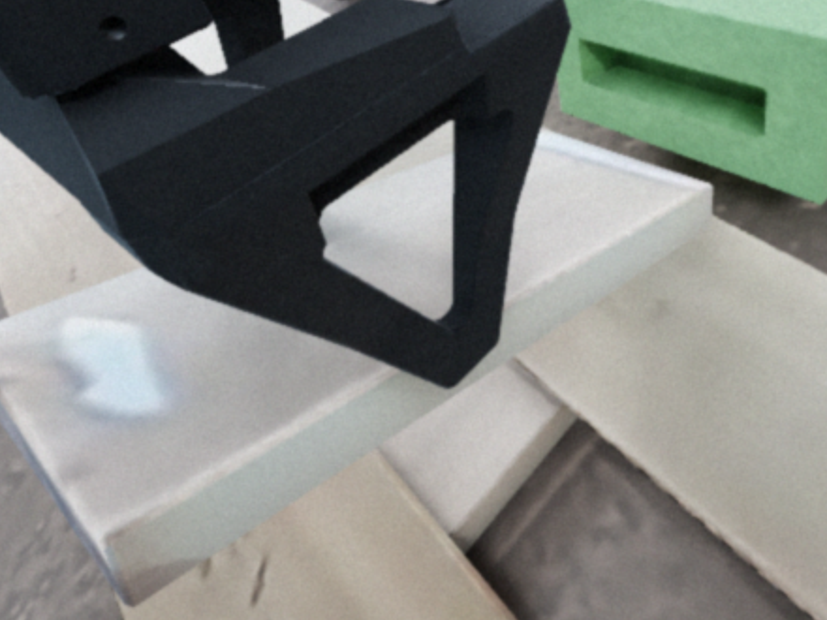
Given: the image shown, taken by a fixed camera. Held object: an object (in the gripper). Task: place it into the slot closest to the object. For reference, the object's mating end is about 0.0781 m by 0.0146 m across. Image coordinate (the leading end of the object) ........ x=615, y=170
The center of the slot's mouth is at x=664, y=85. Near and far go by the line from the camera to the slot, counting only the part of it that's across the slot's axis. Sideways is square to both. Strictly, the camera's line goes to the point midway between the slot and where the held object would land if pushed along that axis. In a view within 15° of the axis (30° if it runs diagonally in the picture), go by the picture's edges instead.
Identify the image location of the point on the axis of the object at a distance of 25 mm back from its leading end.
x=561, y=197
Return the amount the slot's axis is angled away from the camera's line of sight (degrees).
45
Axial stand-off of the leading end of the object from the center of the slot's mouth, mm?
32 mm
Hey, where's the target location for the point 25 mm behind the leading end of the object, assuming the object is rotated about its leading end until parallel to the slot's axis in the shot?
x=561, y=206
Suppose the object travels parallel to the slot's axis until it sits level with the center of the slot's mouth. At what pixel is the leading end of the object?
x=674, y=131
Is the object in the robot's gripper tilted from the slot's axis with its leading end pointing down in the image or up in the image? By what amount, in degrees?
5° down
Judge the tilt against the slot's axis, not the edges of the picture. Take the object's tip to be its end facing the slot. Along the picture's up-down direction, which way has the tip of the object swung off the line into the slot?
Downward
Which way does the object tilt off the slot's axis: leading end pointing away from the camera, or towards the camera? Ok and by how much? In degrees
5° away
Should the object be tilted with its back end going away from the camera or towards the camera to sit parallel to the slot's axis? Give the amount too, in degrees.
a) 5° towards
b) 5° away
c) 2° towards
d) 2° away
b
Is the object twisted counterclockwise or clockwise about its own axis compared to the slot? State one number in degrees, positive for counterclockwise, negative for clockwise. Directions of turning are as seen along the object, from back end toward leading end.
+2
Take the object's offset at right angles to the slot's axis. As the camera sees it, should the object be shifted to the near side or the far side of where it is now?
the near side
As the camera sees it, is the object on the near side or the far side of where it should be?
the far side
